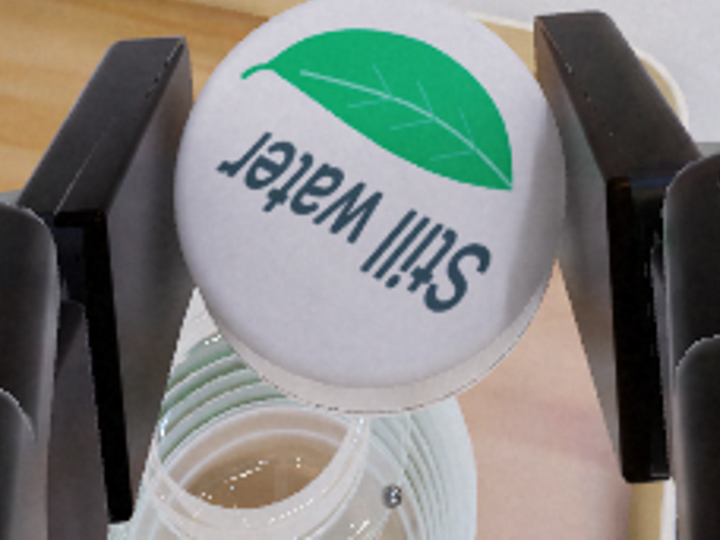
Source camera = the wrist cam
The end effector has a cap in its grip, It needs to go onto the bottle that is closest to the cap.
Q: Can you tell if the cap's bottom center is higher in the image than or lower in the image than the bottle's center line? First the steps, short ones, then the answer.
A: Bottom at (374, 215), bottle at (249, 386)
Gap along the axis ≈ 25.2 mm
Pushed straight on, it lands at (364, 297)
Its miss has a component of 91.2 px toward the top of the picture
Scale that way ≈ 10.24 px/mm
Offset = 91.2 / 10.24 = 8.9 mm
=> higher
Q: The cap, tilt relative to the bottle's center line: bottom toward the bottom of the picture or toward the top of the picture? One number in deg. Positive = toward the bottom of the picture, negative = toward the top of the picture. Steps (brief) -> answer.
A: Bottom at (374, 215)
10 mm back along its center line: (371, 186)
If it were straight, that would be at (379, 174)
The difference has a component of 12.0 px toward the bottom of the picture
At about 11.71 px/mm, that's 12.0 / 11.71 = 1.0 mm
Its tail end leans asin(1.0 / 10) = 6° that way, so its bottom points toward the top of the picture
=> -6
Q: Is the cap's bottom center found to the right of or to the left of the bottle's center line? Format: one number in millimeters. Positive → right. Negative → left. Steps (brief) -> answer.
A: Bottom at (374, 215), bottle at (249, 386)
Gap along the axis ≈ 25.2 mm
Pushed straight on, it lands at (364, 297)
Its miss has a component of 111.0 px right
Scale that way ≈ 9.65 px/mm
Offset = 111.0 / 9.65 = 11.5 mm
=> 11.5
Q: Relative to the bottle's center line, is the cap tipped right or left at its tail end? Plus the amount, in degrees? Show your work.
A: Bottom at (374, 215)
10 mm back along its center line: (371, 186)
If it were straight, that would be at (379, 174)
The difference has a component of 7.9 px left
At about 11.9 px/mm, that's 7.9 / 11.9 = 0.7 mm
Its tail end leans asin(0.7 / 10) = 4° that way, so its bottom points right
=> left, 4°
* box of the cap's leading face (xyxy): [193, 42, 556, 417]
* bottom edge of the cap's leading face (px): (371, 417)
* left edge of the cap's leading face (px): (193, 214)
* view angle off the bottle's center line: 13°
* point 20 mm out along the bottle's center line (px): (240, 332)
